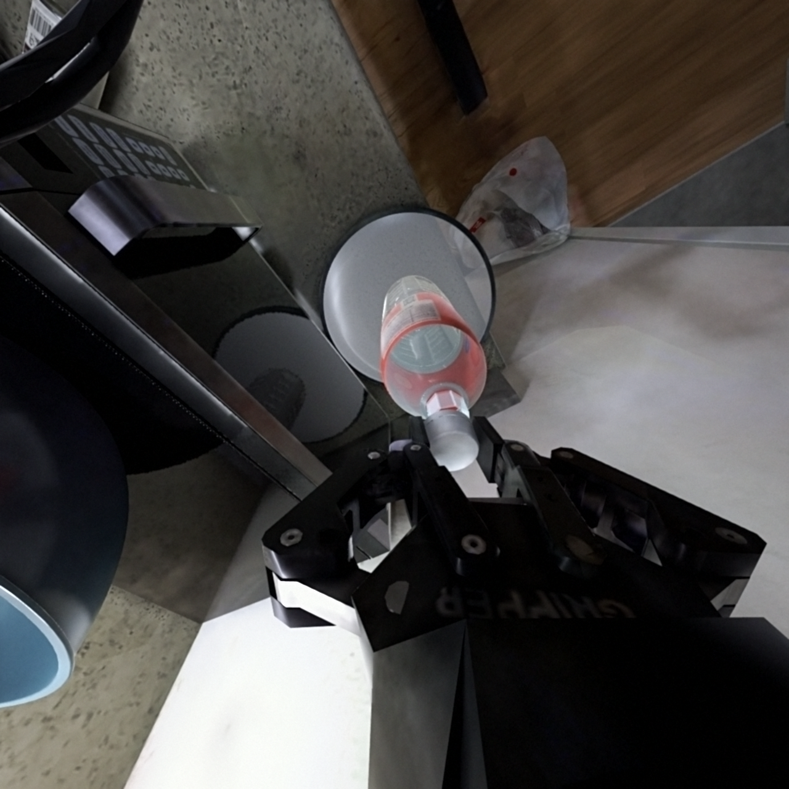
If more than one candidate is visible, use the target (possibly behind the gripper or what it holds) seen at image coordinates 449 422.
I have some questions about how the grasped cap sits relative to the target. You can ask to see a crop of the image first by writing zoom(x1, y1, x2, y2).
zoom(400, 390, 500, 490)
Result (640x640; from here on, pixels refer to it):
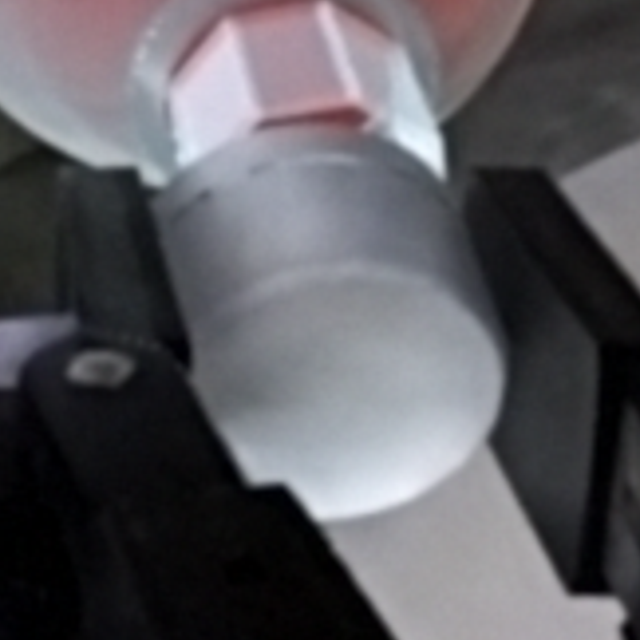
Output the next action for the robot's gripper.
Tilt the grasped cap's tail end 3° closer to the camera, pivoting on its leading end. Move the grasped cap 3.3 mm right and 2.3 mm closer to the camera. Then push it straight on.
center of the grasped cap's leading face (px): (294, 253)
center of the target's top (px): (317, 204)
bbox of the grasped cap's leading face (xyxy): [130, 121, 458, 374]
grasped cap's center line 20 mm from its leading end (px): (335, 405)
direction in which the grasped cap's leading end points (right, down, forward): [-0.02, -0.54, 0.84]
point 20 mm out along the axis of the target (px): (358, 342)
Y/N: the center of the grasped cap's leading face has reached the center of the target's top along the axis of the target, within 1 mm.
no
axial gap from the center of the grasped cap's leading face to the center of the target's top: 3.5 mm
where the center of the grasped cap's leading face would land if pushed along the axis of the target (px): (288, 231)
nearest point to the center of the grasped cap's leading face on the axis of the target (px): (323, 226)
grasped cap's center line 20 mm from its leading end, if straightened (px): (333, 398)
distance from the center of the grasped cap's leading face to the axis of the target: 4.0 mm
